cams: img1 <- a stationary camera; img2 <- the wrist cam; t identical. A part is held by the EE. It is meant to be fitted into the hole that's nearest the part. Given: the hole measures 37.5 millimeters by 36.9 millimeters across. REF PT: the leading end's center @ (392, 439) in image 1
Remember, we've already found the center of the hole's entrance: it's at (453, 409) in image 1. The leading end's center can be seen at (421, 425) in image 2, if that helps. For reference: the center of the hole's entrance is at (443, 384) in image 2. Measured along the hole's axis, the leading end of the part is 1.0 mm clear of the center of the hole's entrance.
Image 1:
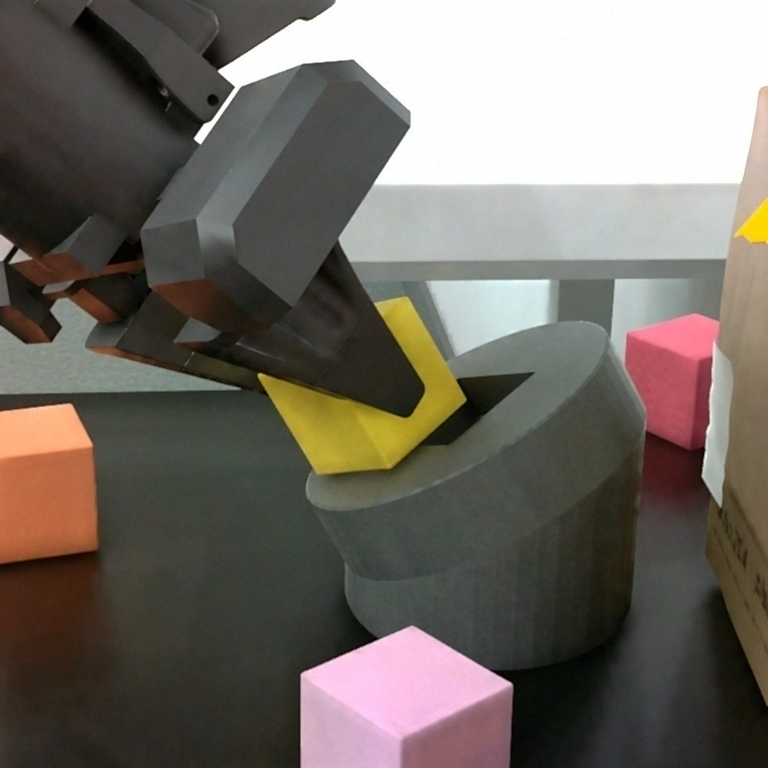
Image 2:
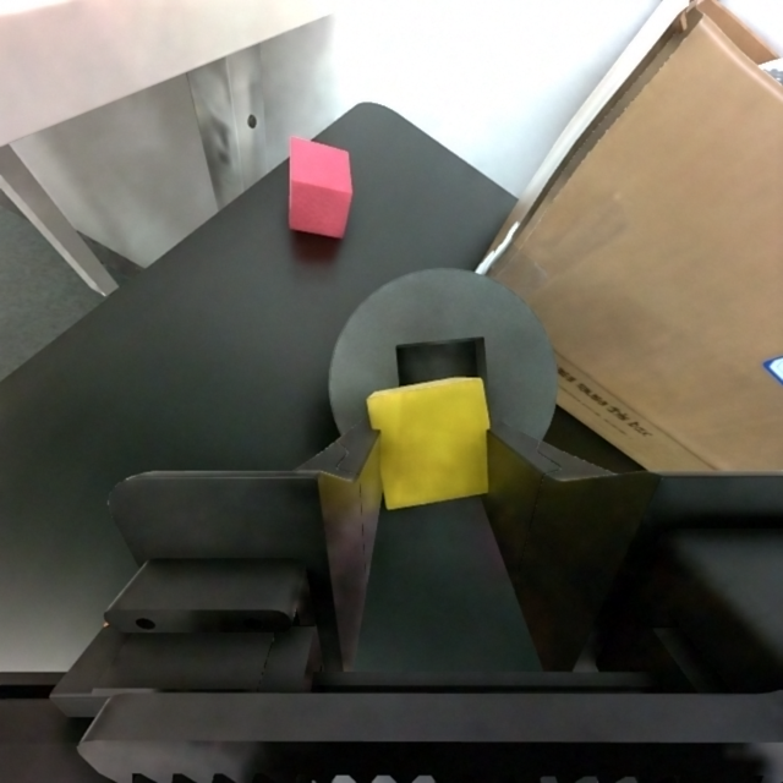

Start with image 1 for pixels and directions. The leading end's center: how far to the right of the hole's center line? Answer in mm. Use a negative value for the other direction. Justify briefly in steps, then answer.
Leading end at (392, 439), hole at (453, 409)
Gap along the axis ≈ 1.0 mm
Pushed straight in, it lands at (394, 442)
Its miss has a component of 67.9 px to the left
Scale that way ≈ 3.51 px/mm
Offset = 67.9 / 3.51 = 19.3 mm
Answer: -19.3

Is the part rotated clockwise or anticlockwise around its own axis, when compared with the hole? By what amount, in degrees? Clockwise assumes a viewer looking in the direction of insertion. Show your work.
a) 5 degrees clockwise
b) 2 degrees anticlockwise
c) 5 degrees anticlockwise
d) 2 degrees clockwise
Across its leading end, its midline runs from (353, 474) to (429, 405)
Matched to the hole, that would run from (350, 474) to (432, 405)
So it's rolled about 5° anticlockwise
Answer: c

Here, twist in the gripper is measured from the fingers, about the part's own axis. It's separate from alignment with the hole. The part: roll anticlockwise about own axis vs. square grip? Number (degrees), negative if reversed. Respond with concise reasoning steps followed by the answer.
Across its leading end, its midline runs from (353, 474) to (429, 405)
Square in the fingers, that would run from (348, 474) to (435, 405)
So it's rolled about 10° anticlockwise
Answer: 10
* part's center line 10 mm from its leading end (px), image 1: (375, 410)
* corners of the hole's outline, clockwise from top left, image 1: (373, 447), (458, 377), (536, 371), (449, 445)
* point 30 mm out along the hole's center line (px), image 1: (404, 320)
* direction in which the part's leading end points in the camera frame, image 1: [0.49, 0.83, 0.27]
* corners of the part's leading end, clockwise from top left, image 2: (373, 392), (456, 377), (469, 457), (388, 472)
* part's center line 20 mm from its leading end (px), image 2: (427, 435)
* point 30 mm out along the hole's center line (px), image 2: (460, 385)
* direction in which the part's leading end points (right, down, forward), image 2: [0.01, -0.06, 1.00]
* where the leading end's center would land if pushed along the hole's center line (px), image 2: (421, 424)

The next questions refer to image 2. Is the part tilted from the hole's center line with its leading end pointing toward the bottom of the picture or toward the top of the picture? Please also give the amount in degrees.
1 degree up
